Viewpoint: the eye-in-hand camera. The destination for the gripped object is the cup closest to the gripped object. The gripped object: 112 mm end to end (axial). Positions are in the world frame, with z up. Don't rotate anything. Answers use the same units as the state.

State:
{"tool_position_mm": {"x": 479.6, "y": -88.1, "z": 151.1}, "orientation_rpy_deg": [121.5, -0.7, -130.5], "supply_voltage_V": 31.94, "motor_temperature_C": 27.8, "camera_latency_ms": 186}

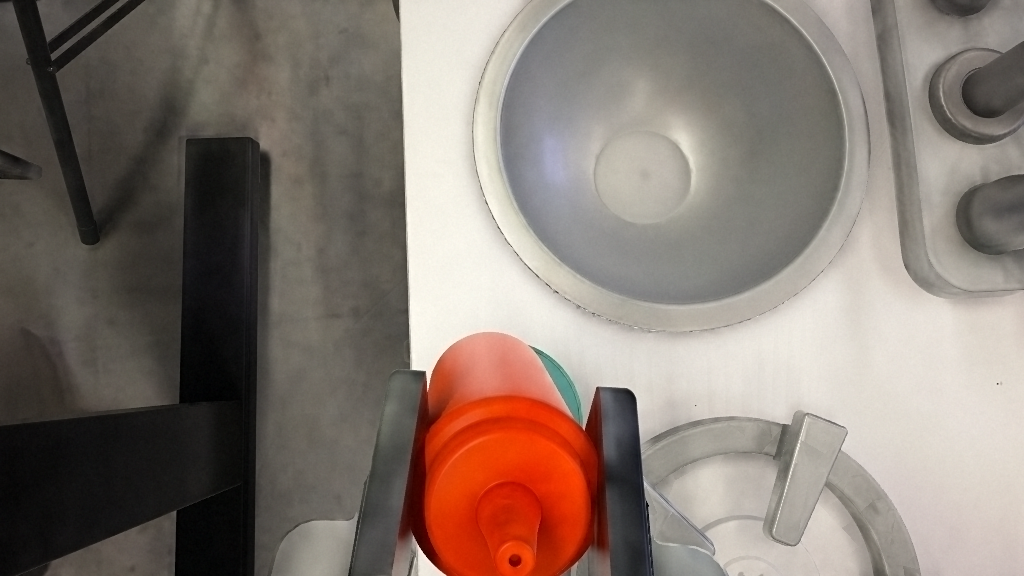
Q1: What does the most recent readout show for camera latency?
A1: 186 ms
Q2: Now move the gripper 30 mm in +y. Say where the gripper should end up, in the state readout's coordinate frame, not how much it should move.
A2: {"x": 479.6, "y": -58.1, "z": 151.1}
